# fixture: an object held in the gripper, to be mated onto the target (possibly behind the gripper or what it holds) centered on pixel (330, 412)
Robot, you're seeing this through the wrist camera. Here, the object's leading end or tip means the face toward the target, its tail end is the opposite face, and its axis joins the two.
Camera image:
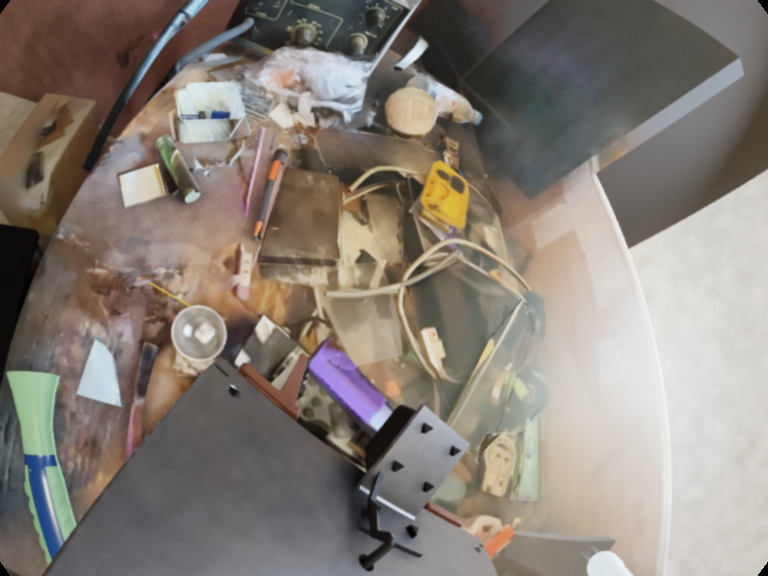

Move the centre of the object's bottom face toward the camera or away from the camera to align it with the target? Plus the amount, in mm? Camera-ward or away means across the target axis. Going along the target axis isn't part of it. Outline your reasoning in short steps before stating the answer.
Leading end at (349, 393), target at (330, 412)
Gap along the axis ≈ 24.2 mm
Pushed straight on, it lands at (333, 396)
Its miss has a component of 5.2 px away from the camera
Scale that way ≈ 1.36 px/mm
Offset = 5.2 / 1.36 = 3.8 mm
Final answer: toward, 3.8 mm

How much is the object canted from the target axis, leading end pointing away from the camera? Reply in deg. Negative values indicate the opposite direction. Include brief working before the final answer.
If it were straight, the object would be seen about 28° from end-on
It's seen about 33° from end-on
Its tail end leans 33 - 28 = 5° away from the camera, so its leading end points toward the camera
Final answer: -5

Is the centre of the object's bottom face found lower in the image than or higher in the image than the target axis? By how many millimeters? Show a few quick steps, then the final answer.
Leading end at (349, 393), target at (330, 412)
Gap along the axis ≈ 24.2 mm
Pushed straight on, it lands at (333, 396)
Its miss has a component of 15.3 px up in the image
Scale that way ≈ 1.47 px/mm
Offset = 15.3 / 1.47 = 10.4 mm
Final answer: higher, 10.4 mm

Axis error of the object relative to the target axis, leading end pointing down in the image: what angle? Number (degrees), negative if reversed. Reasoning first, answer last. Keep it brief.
Leading end at (349, 393)
10 mm back along its center line: (358, 391)
If it were straight, that would be at (357, 391)
The difference has a component of 0.1 px up in the image
At about 1.69 px/mm, that's 0.1 / 1.69 = 0.1 mm
Its tail end leans asin(0.1 / 10) = 1° that way, so its leading end points down in the image
Final answer: 1

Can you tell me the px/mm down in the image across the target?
1.5

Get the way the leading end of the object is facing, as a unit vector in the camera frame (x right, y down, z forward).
[-0.62, 0.37, 0.69]

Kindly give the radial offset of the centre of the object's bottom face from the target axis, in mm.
11.1 mm
